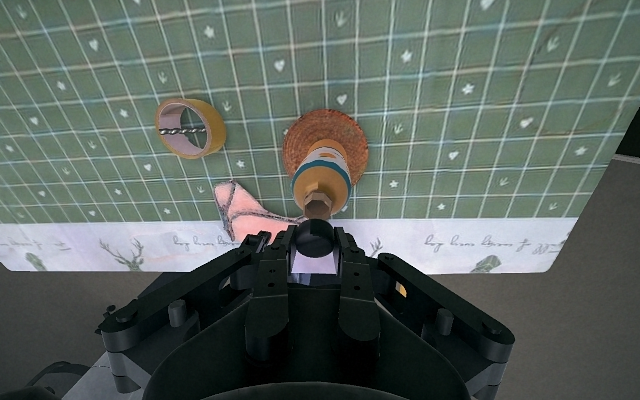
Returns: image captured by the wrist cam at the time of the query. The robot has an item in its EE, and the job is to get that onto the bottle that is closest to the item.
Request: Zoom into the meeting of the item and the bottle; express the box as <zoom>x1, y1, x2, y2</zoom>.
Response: <zoom>270, 170, 370, 270</zoom>
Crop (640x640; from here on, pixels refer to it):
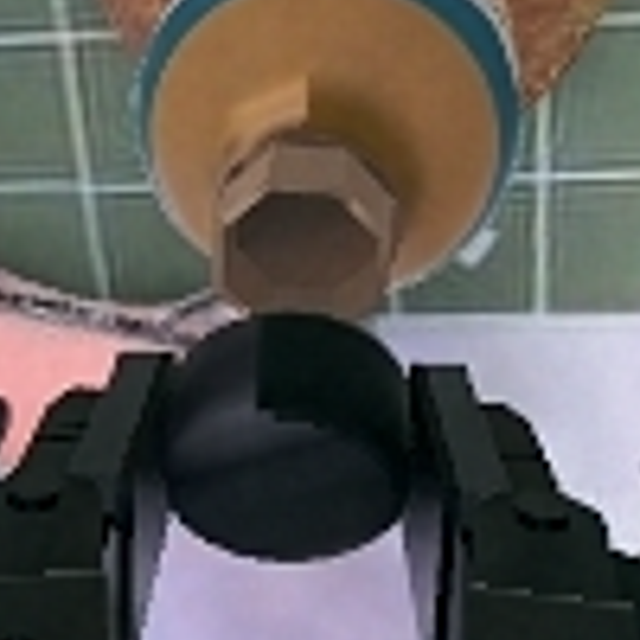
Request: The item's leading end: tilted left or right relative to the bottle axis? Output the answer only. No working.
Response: left
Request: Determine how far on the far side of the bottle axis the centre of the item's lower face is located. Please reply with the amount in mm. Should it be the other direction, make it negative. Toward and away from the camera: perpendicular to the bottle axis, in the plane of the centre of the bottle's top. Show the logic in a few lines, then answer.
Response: Leading end at (290, 383), bottle at (299, 264)
Gap along the axis ≈ 8.4 mm
Pushed straight on, it lands at (296, 348)
Its miss has a component of 83.0 px farther from the camera
Scale that way ≈ 6.59 px/mm
Offset = 83.0 / 6.59 = 12.6 mm
Answer: 12.6
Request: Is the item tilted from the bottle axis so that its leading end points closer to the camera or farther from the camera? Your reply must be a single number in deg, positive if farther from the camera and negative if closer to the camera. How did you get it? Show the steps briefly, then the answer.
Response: Leading end at (290, 383)
10 mm back along its center line: (288, 446)
If it were straight, that would be at (282, 429)
The difference has a component of 17.3 px farther from the camera
At about 6.79 px/mm, that's 17.3 / 6.79 = 2.5 mm
Its back end leans asin(2.5 / 10) = 14° that way, so its leading end points closer to the camera
Answer: -14
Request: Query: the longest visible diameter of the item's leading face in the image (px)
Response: 232 px
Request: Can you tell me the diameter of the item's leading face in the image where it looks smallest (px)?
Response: 152 px
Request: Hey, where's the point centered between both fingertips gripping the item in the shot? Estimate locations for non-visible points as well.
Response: (289, 451)
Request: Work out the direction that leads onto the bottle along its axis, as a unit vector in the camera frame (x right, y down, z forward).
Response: [0.08, -0.42, 0.90]
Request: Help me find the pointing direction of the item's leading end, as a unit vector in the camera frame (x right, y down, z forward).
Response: [0.00, -0.65, 0.76]
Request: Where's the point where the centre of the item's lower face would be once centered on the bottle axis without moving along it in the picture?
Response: (292, 296)
